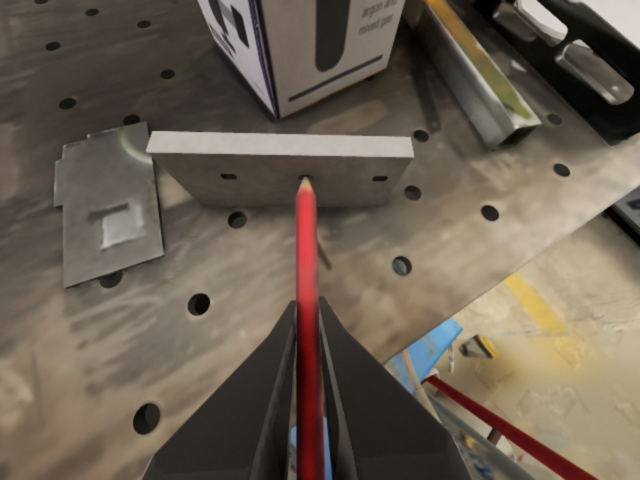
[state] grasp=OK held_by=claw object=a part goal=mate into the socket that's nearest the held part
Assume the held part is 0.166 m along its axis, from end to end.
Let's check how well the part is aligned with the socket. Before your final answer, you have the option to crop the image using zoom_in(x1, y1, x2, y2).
zoom_in(260, 130, 360, 230)
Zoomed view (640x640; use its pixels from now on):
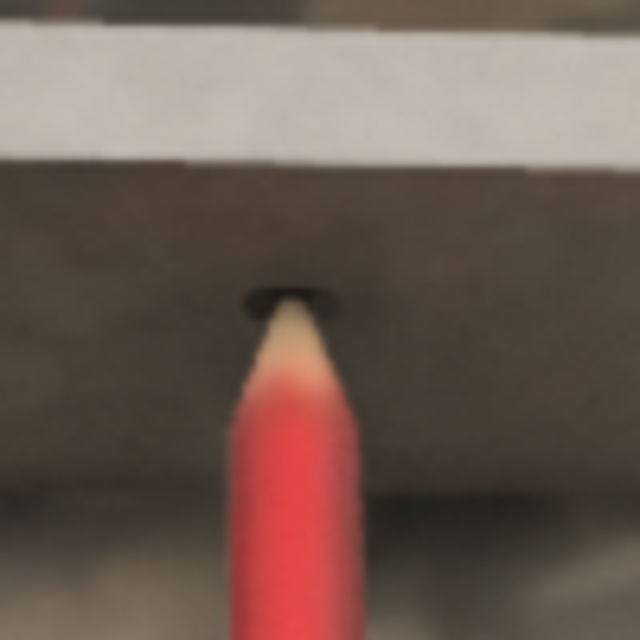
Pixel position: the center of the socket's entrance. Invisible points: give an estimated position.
(293,306)
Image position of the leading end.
(291,303)
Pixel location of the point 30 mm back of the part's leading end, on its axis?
(296,573)
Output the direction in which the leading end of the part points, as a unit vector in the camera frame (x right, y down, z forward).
[-0.04, -0.96, 0.29]
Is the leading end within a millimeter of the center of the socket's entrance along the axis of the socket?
No
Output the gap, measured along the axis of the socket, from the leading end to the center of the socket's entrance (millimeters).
3 mm
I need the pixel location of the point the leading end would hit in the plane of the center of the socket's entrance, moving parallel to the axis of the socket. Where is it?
(292,278)
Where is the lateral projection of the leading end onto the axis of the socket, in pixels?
(293,329)
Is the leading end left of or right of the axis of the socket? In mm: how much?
0 mm
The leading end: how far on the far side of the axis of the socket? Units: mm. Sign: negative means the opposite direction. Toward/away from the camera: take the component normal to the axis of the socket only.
-5
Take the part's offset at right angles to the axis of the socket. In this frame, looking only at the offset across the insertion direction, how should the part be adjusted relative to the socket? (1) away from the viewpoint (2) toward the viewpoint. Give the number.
1
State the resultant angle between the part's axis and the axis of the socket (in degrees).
3°
